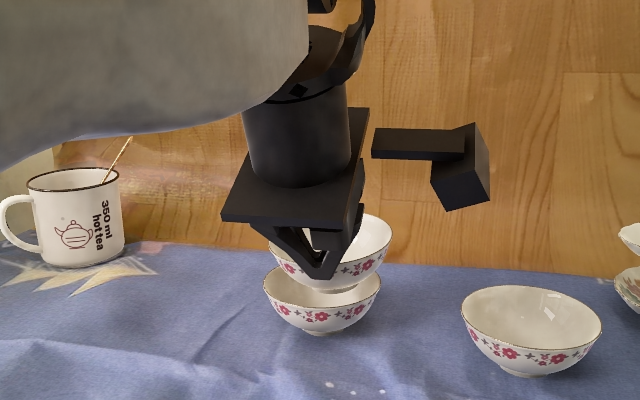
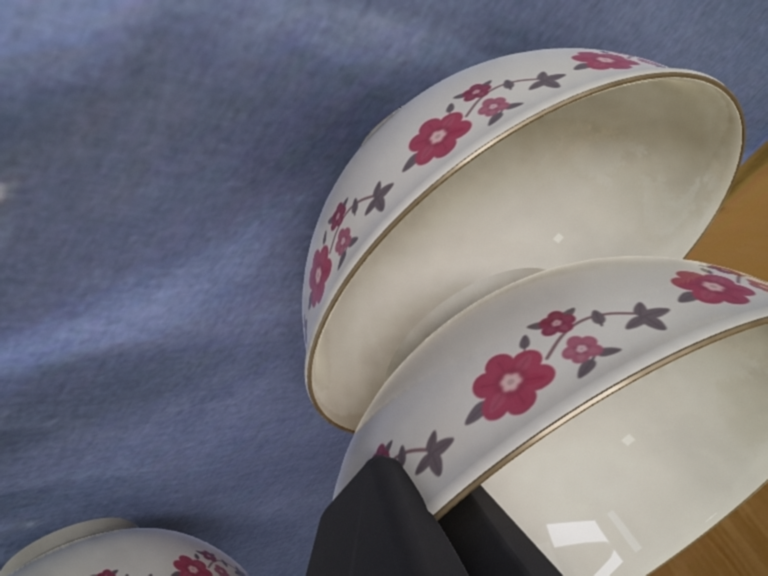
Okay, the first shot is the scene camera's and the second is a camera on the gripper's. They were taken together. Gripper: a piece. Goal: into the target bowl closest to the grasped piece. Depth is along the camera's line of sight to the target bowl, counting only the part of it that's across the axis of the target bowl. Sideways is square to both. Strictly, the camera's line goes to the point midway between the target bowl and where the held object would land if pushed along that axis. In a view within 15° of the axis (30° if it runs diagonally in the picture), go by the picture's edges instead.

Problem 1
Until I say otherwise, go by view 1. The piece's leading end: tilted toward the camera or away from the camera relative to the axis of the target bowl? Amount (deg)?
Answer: away, 4°

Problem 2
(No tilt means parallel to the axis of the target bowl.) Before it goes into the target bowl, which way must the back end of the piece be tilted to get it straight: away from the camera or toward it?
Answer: The back end must be tilted 4° away from the camera.

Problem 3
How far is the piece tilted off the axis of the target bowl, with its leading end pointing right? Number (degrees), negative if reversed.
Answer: +4

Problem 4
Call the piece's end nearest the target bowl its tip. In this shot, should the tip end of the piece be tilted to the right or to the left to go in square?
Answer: It should be tilted to the left.

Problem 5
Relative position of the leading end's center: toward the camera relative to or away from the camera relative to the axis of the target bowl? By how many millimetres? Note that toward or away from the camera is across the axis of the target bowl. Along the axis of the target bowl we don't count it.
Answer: toward, 11.3 mm

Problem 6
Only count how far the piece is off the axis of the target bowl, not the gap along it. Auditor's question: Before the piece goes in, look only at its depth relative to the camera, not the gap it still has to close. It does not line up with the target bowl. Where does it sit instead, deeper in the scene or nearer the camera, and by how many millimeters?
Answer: Nearer the camera, 11.3 mm

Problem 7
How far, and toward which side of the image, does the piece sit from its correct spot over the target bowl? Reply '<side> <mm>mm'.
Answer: right 9.6mm
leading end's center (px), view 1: (334, 281)
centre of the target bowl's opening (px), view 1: (321, 280)
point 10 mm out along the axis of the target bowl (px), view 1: (321, 268)
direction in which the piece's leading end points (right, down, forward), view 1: [0.09, 0.93, 0.36]
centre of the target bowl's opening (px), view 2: (534, 285)
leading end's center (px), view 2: (479, 347)
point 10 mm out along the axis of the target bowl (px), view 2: (566, 326)
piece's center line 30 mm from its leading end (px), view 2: (577, 485)
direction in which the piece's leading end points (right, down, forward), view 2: [-0.44, -0.67, 0.60]
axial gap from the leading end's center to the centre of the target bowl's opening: 4.6 mm
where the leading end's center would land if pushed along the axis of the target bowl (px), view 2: (466, 328)
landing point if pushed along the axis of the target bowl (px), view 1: (334, 286)
